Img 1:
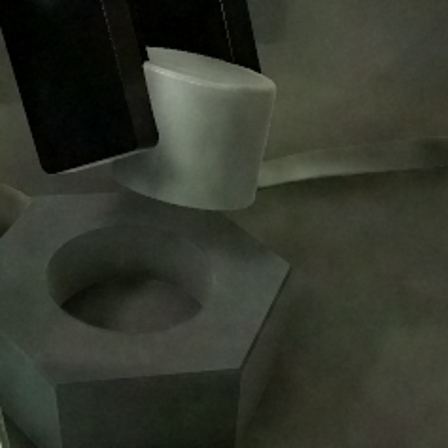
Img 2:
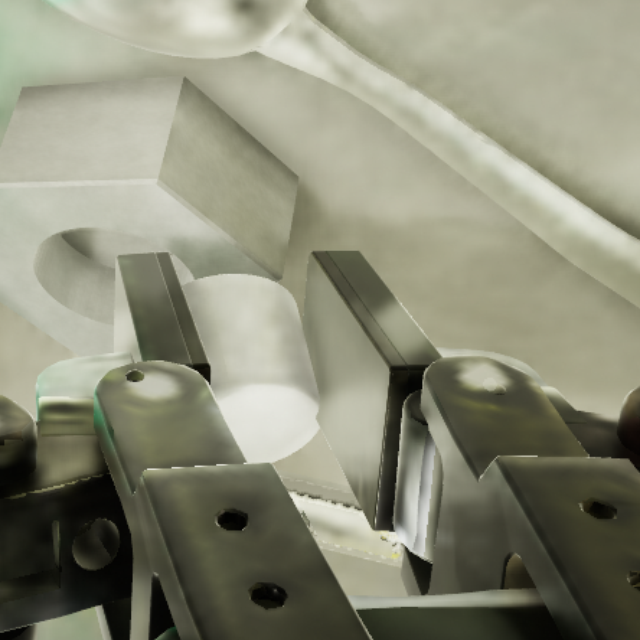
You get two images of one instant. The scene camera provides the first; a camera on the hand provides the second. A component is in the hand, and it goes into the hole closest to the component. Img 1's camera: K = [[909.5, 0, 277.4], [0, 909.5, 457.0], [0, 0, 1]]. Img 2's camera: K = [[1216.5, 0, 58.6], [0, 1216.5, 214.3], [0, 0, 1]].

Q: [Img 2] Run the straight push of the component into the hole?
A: Not yet. Tilt the component's back end 19° left and 6° away from the camera, pivoting on its leading end. Move the component 16.5 mm left and 4.7 mm away from the camera. Then slide it straight in.
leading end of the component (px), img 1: [182, 184]
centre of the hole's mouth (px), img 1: [131, 275]
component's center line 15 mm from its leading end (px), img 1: [199, 87]
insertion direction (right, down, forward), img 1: [-0.10, 0.64, 0.76]
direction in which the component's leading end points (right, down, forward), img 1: [-0.22, 0.83, 0.50]
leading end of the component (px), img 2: [217, 323]
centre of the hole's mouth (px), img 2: [114, 280]
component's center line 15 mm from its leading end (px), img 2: [237, 411]
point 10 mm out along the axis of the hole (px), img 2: [99, 334]
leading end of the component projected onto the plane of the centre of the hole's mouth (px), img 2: [224, 288]
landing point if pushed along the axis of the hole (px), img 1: [182, 218]
